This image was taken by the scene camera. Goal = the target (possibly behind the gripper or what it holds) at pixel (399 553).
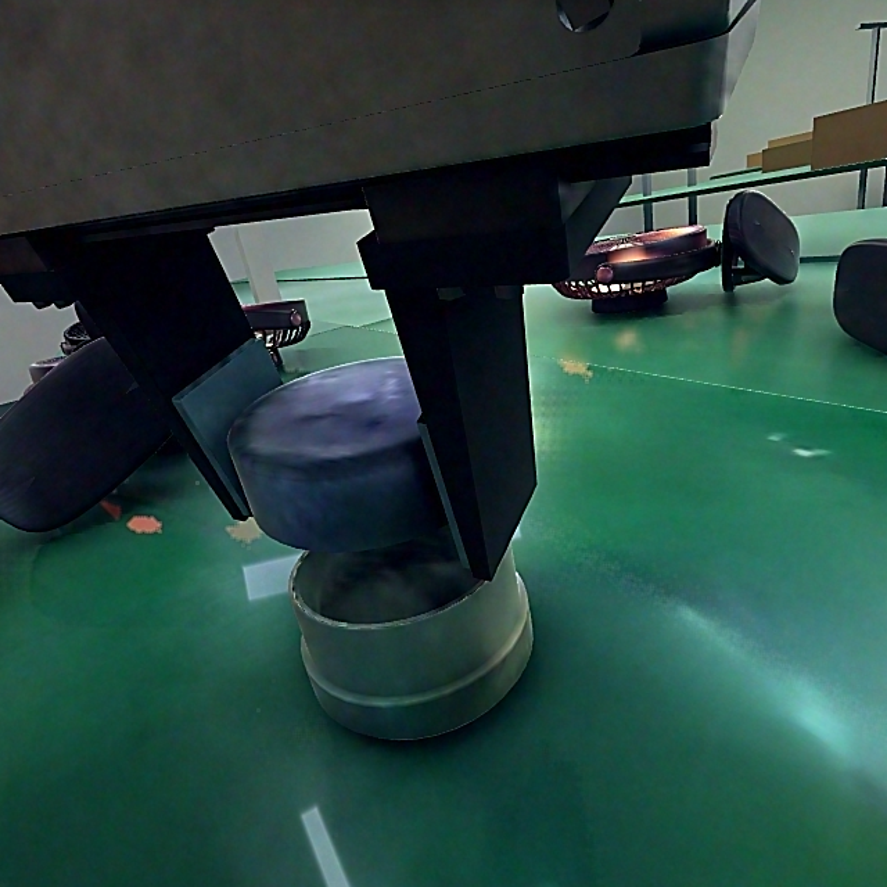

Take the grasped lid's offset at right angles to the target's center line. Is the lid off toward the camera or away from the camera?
away from the camera

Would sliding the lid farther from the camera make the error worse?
Yes

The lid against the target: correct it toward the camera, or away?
toward the camera

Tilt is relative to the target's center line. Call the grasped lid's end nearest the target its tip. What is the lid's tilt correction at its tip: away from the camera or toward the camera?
The tip needs 6° toward the camera.

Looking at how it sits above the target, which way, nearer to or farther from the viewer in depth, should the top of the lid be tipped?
Away from the viewer
